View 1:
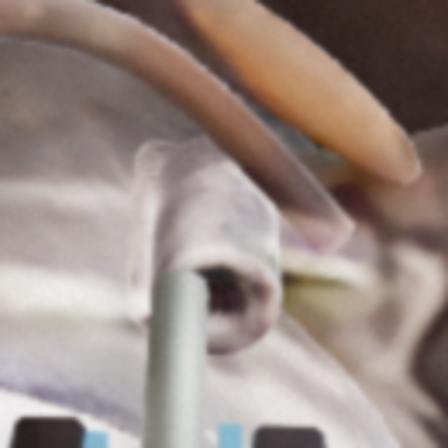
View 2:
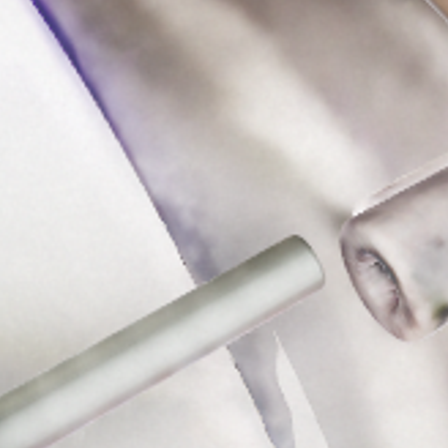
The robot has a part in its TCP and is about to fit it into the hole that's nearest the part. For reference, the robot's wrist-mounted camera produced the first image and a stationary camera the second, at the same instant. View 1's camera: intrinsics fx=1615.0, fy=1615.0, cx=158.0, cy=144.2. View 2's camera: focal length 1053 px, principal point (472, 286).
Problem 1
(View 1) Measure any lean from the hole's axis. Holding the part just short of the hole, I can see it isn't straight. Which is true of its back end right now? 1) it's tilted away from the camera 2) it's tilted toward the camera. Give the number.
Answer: 1
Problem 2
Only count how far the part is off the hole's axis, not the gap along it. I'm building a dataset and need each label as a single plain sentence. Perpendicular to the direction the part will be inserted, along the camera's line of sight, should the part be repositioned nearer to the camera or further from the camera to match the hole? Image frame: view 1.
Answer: It should be repositioned further from the camera.
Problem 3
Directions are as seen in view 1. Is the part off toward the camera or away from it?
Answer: toward
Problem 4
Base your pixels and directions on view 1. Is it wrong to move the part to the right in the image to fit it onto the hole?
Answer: No
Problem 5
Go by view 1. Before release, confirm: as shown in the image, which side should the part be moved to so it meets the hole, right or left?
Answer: Right
